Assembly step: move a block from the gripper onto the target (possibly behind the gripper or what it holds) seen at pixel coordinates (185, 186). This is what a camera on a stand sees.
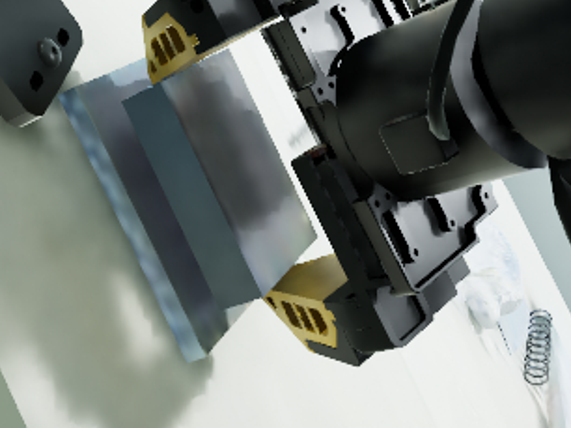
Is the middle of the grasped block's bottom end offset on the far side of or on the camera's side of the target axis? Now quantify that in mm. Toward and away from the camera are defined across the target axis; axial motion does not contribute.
Camera's side, 9.2 mm
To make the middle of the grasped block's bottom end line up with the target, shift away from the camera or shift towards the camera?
Away
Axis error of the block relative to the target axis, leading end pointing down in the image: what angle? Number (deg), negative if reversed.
-1
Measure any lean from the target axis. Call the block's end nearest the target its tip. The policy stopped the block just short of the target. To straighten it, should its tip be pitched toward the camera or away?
Its tip should be pitched toward the camera.
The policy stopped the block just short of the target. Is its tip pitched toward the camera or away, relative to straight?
Its tip is pitched away from the camera.
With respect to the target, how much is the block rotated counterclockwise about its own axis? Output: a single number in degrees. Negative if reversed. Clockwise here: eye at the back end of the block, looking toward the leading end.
0
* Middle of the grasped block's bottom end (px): (205, 178)
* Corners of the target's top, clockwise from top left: (73, 84), (168, 46), (279, 271), (206, 358)
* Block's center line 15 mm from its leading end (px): (235, 166)
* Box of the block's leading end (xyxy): [119, 64, 282, 310]
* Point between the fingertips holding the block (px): (214, 176)
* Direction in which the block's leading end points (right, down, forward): [-0.74, 0.39, 0.55]
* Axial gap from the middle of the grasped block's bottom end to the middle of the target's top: 14.6 mm
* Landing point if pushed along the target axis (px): (177, 190)
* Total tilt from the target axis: 4°
